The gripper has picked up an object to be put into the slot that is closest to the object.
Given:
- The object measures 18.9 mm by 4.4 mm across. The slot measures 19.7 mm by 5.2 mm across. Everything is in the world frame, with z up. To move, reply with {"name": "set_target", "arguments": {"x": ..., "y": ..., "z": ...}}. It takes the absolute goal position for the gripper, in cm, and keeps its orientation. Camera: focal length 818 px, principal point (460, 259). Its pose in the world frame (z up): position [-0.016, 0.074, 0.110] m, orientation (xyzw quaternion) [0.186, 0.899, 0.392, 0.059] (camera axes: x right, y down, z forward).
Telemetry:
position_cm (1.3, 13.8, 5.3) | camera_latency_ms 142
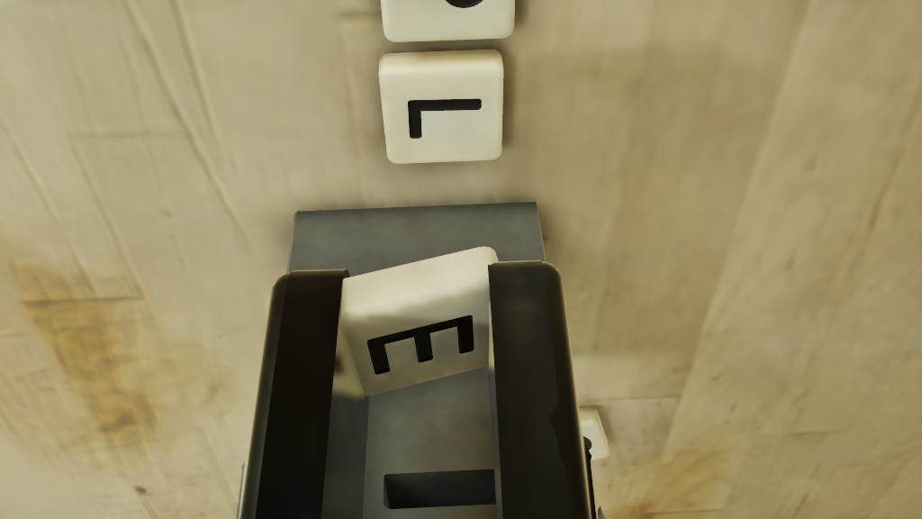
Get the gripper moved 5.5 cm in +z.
{"name": "set_target", "arguments": {"x": 1.3, "y": 13.8, "z": 10.8}}
